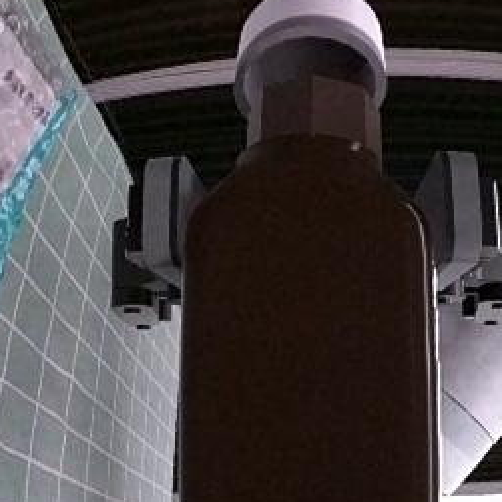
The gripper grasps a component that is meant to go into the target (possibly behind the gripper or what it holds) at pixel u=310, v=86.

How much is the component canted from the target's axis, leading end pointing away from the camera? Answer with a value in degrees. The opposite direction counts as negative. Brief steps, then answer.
Leading end at (314, 111)
50 mm back along its center line: (314, 315)
If it were straight, that would be at (317, 294)
The difference has a component of 27.4 px further from the camera
At about 2.31 px/mm, that's 27.4 / 2.31 = 11.9 mm
Its back end leans asin(11.9 / 50) = 14° that way, so its leading end points nearer to the camera
So: -14

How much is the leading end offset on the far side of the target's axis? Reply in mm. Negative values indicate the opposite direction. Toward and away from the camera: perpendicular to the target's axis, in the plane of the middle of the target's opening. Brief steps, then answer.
Leading end at (314, 111), target at (310, 86)
Gap along the axis ≈ 8.8 mm
Pushed straight in, it lands at (313, 88)
Its miss has a component of 1.5 px further from the camera
Scale that way ≈ 2.97 px/mm
Offset = 1.5 / 2.97 = 0.5 mm
So: +0.5
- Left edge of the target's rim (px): (243, 89)
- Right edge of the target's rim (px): (376, 87)
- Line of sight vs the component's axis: 57 deg
